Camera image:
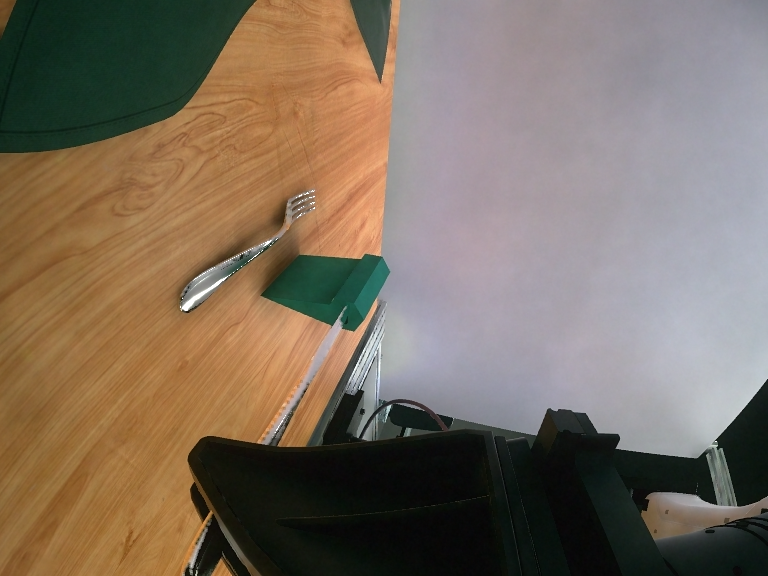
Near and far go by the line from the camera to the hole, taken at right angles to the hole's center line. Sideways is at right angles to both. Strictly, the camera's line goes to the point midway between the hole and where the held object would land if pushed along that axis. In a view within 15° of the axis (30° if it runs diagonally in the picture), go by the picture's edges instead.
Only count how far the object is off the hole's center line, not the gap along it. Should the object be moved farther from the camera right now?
Yes
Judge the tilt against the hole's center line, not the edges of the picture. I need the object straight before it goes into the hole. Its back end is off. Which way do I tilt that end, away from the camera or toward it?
Away from the camera.
